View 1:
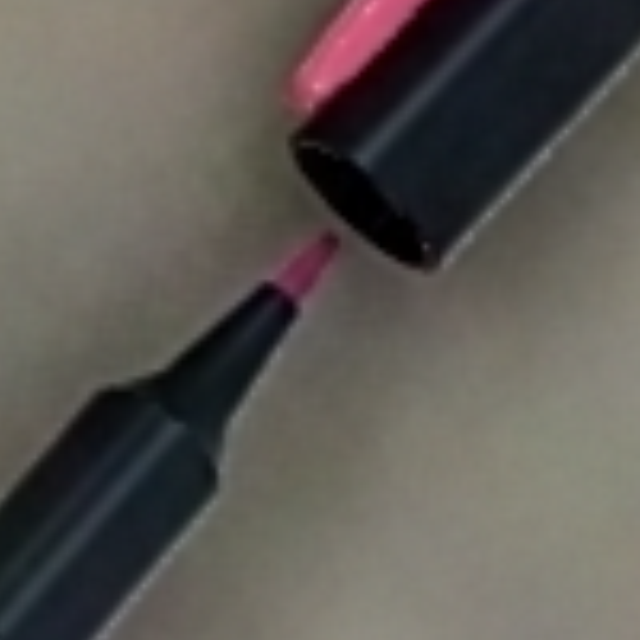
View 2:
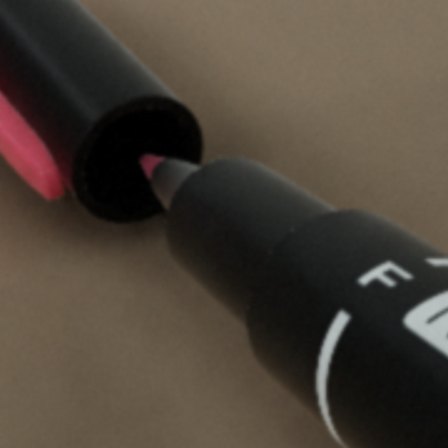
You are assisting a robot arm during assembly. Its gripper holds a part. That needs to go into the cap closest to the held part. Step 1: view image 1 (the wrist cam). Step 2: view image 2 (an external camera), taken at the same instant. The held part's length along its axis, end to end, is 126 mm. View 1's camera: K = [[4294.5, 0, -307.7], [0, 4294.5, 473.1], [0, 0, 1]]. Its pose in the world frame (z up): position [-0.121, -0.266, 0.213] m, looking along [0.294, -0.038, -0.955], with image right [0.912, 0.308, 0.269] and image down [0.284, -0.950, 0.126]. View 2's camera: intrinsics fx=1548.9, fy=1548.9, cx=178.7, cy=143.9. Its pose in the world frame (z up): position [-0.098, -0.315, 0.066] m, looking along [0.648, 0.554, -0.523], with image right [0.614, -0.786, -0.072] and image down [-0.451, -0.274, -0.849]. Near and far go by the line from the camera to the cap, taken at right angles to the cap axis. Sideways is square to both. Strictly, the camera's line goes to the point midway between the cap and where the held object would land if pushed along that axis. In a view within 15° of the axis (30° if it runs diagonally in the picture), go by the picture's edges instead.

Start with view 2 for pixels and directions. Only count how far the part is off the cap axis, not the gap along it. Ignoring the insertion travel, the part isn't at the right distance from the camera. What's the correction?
Move it farther from the camera.

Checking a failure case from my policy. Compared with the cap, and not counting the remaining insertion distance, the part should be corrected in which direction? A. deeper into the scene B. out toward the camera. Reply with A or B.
A

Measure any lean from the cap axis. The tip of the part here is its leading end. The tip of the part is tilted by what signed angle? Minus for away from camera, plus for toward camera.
-14°

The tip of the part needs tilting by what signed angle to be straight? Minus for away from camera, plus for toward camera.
+14°
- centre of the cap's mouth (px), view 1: (361, 205)
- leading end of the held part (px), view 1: (335, 234)
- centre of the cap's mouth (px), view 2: (139, 162)
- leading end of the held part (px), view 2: (144, 159)
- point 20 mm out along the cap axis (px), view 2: (268, 307)
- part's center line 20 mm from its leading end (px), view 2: (255, 242)
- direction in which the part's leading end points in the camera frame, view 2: [-0.35, -0.24, 0.91]
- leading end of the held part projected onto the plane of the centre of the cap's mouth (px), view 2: (129, 143)
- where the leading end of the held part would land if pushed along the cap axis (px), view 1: (368, 199)

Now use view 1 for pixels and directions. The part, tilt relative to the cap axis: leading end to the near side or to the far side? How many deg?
far side, 14 degrees

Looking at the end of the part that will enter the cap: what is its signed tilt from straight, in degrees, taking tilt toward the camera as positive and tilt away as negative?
-14°

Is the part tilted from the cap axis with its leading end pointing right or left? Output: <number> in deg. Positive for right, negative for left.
-2
